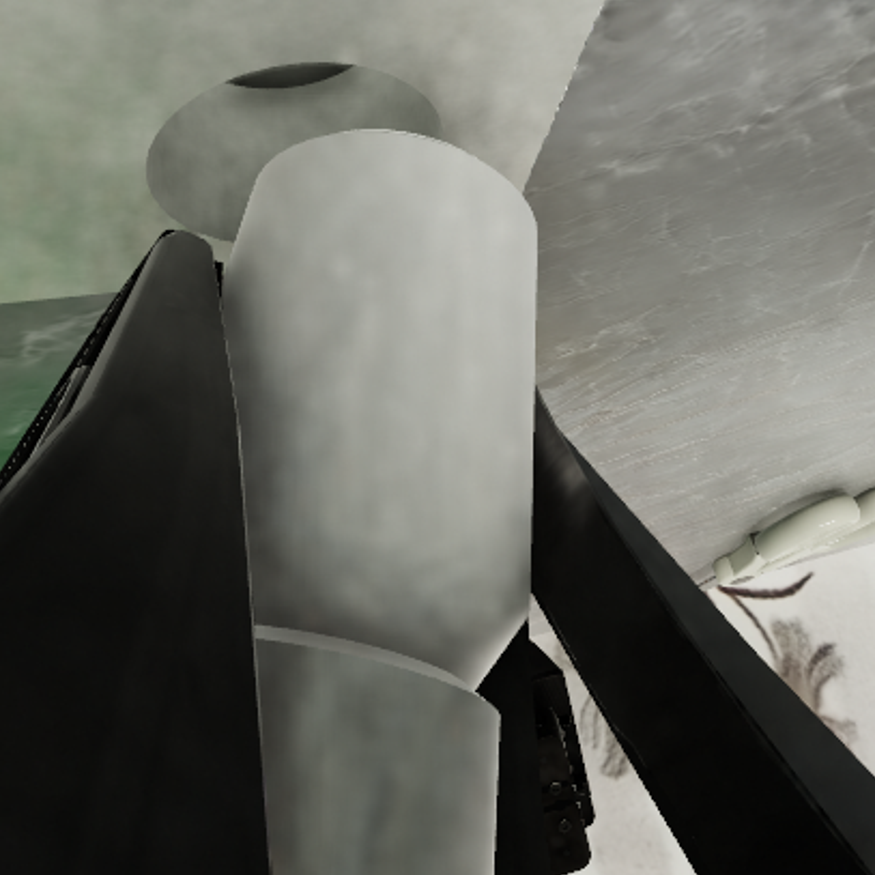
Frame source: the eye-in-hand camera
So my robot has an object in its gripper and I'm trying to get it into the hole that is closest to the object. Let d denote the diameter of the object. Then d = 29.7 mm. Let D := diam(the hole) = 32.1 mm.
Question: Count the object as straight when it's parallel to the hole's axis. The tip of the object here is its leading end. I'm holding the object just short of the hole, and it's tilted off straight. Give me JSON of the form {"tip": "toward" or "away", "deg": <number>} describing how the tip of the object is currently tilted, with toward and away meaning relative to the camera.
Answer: {"tip": "away", "deg": 2.6}
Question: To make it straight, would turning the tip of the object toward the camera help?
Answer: Yes
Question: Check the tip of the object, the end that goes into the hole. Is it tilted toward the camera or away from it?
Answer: Away from it
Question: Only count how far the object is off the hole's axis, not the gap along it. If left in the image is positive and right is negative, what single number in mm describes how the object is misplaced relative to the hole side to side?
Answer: -9 mm
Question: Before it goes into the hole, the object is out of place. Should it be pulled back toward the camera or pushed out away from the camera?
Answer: Pulled back
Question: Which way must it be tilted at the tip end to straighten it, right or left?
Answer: left
